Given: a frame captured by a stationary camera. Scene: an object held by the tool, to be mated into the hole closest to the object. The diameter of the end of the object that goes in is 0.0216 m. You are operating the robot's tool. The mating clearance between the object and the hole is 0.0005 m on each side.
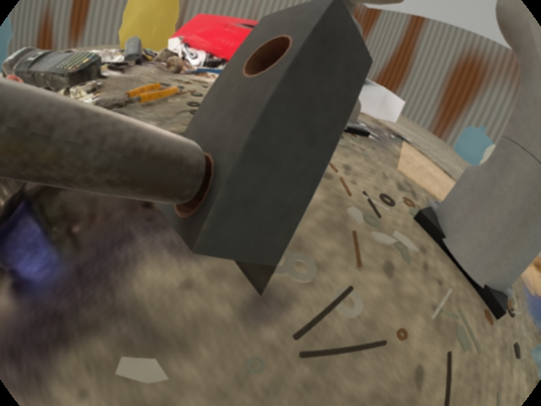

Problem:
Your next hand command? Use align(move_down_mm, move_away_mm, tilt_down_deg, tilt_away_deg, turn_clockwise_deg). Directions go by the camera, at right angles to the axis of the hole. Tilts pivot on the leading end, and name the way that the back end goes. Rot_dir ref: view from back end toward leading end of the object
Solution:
align(2.6, 2.7, -8, 9, 0)
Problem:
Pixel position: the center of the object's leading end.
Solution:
(186, 173)
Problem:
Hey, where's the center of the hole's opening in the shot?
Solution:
(191, 183)
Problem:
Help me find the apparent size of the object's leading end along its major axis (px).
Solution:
62
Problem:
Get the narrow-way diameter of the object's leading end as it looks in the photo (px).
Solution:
34
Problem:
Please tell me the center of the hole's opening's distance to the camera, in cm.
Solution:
8.1 cm
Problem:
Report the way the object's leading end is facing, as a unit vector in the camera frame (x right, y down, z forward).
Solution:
[0.53, 0.11, 0.84]
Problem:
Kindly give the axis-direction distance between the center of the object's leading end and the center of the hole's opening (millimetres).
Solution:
5
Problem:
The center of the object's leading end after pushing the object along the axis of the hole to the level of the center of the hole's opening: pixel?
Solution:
(197, 178)
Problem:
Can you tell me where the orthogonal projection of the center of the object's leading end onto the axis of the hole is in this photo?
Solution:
(180, 178)
